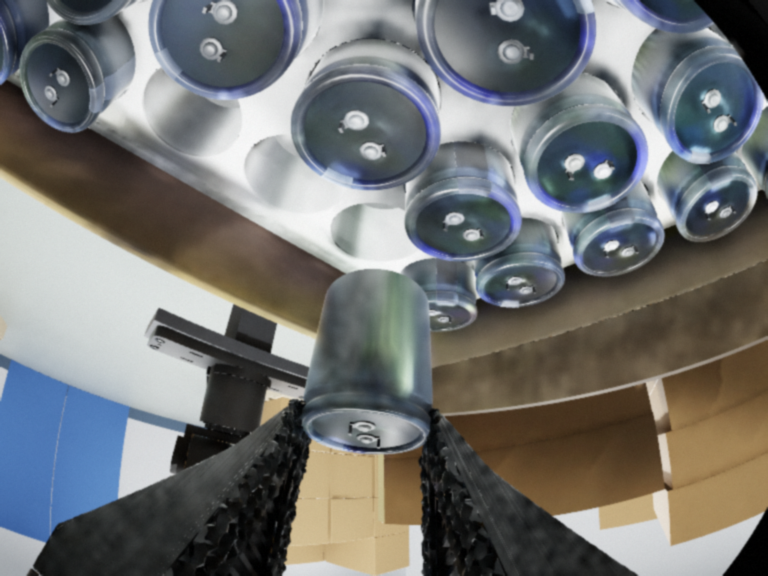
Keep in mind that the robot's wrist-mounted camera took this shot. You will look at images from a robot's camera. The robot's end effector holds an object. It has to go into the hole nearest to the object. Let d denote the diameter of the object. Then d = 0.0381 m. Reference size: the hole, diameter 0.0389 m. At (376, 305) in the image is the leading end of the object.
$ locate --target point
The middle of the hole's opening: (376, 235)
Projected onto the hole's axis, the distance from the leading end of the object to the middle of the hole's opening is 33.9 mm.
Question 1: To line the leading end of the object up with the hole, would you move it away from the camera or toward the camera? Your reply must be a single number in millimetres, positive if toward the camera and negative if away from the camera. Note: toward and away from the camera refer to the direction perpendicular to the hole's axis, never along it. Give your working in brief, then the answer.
Leading end at (376, 305), hole at (376, 235)
Gap along the axis ≈ 33.9 mm
Pushed straight in, it lands at (383, 233)
Its miss has a component of 2.9 px toward the camera
Scale that way ≈ 1.47 px/mm
Offset = 2.9 / 1.47 = 2.0 mm
=> -2.0
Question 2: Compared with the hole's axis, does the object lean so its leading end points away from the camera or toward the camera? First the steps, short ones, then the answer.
If it were straight, the object would be seen about 63° from end-on
It's seen about 48° from end-on
Its rear end leans 63 - 48 = 15° toward the camera, so its leading end points away from the camera
=> Away
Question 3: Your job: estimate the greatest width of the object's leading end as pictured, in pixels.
104 px
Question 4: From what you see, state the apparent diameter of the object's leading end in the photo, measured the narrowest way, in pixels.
70 px
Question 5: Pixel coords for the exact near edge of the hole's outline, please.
(379, 203)
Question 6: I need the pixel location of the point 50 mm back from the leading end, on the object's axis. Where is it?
(365, 435)
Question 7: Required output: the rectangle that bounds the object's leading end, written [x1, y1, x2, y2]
[325, 266, 428, 336]
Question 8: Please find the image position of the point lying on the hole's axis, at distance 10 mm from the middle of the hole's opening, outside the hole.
(373, 254)
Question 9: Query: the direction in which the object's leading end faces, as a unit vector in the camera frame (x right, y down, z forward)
[0.05, -0.71, 0.71]
